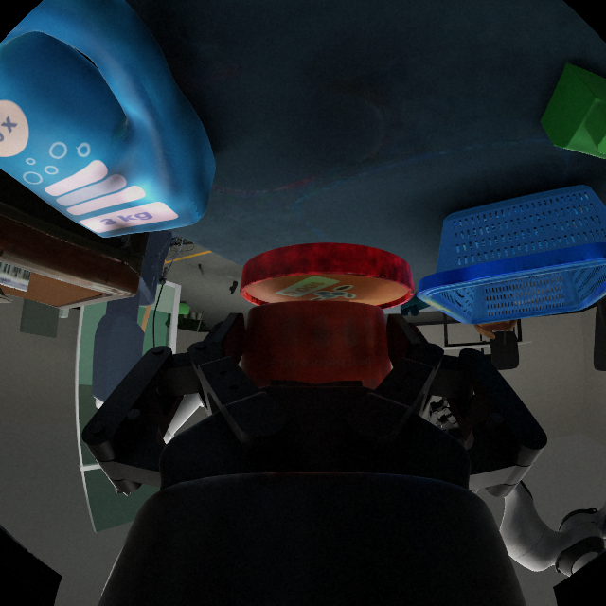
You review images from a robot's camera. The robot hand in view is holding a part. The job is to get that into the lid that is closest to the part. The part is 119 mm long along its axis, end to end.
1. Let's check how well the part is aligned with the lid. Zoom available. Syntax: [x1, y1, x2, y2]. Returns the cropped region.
[120, 170, 440, 490]
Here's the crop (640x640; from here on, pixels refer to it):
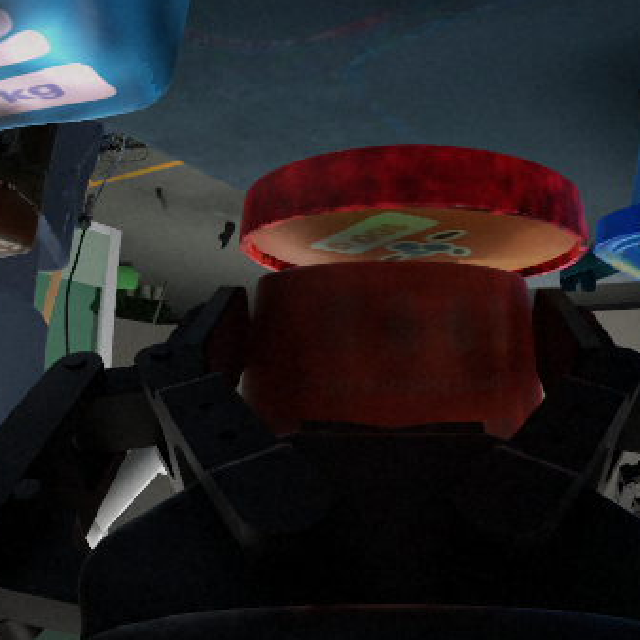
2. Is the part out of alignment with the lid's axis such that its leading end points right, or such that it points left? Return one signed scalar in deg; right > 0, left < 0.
-0.9
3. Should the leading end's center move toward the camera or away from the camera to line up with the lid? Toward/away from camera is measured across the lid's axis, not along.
away
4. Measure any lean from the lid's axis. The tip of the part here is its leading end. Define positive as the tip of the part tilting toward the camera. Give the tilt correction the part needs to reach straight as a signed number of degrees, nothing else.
-1.8
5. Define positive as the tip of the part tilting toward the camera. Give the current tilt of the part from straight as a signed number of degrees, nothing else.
1.8
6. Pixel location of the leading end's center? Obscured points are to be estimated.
(391, 284)
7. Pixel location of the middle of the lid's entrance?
(413, 258)
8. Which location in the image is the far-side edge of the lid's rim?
(410, 286)
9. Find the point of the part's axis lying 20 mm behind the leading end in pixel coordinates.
(391, 349)
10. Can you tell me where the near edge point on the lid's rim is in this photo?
(418, 207)
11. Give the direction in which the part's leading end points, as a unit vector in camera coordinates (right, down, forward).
[0.01, -0.98, 0.17]
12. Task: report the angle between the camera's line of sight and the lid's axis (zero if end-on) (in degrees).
77.4°
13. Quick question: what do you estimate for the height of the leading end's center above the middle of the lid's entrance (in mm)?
11 mm
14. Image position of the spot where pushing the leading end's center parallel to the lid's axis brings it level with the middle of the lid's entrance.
(392, 250)
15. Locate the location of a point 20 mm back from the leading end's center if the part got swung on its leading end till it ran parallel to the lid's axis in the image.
(390, 348)
